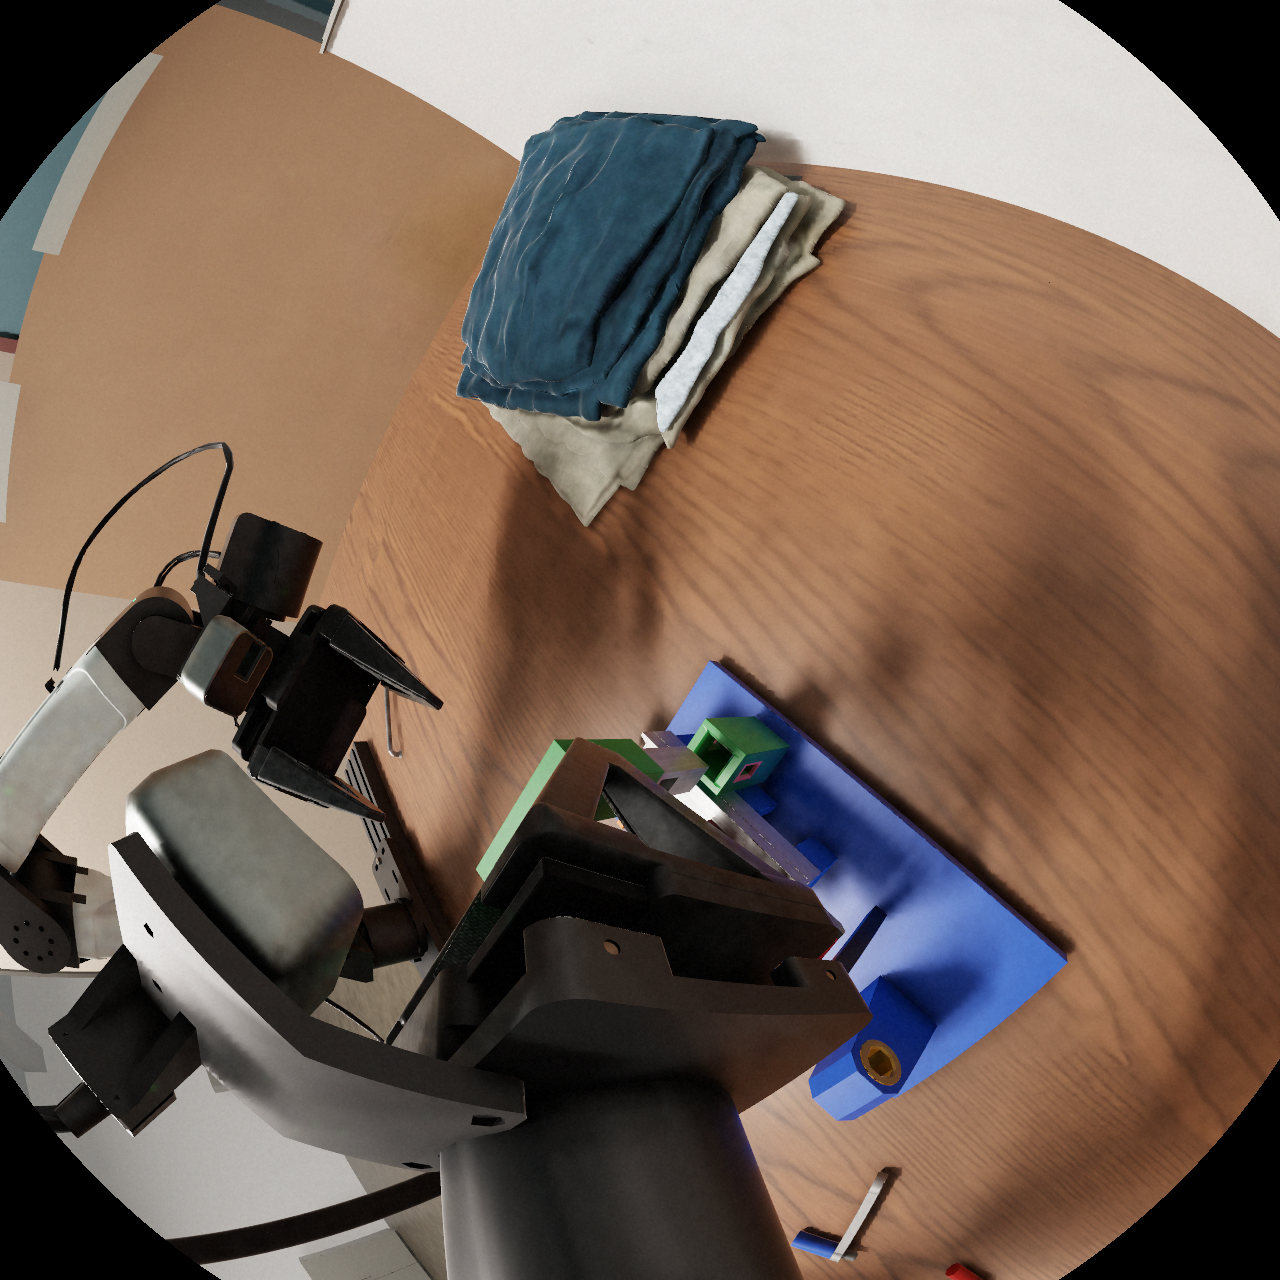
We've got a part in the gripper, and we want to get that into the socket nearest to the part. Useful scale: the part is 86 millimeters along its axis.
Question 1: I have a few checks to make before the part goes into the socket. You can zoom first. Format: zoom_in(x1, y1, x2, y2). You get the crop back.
zoom_in(610, 700, 780, 870)
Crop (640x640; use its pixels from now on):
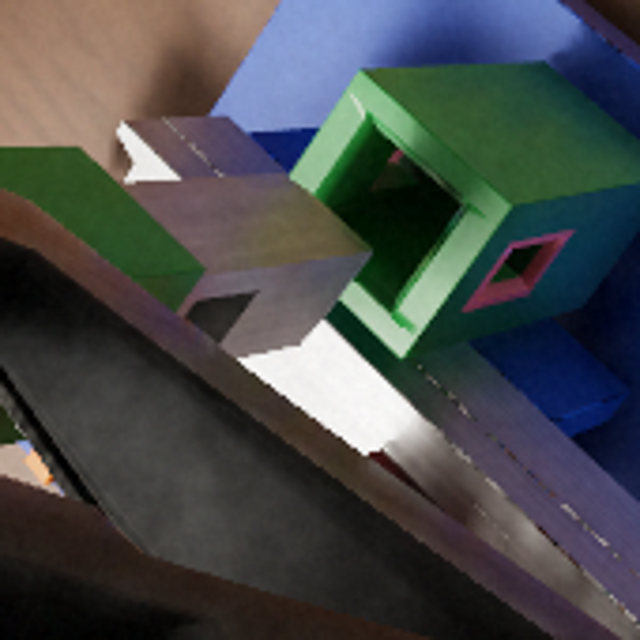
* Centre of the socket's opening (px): (380, 214)
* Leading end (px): (314, 256)
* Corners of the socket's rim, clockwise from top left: (369, 117), (466, 204), (391, 310), (299, 222)
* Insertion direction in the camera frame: [0.62, 0.10, 0.78]
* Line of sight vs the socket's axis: 31°
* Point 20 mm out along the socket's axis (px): (287, 228)
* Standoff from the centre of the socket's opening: 12.9 mm
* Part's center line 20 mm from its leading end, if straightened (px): (211, 273)
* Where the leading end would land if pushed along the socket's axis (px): (373, 245)
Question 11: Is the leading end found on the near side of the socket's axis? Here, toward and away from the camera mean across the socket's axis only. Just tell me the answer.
No
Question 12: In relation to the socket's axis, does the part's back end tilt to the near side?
Yes
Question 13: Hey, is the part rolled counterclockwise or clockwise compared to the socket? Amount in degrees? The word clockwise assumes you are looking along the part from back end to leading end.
0°
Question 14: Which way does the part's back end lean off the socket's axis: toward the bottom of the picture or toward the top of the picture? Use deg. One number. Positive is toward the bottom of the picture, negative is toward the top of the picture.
-1
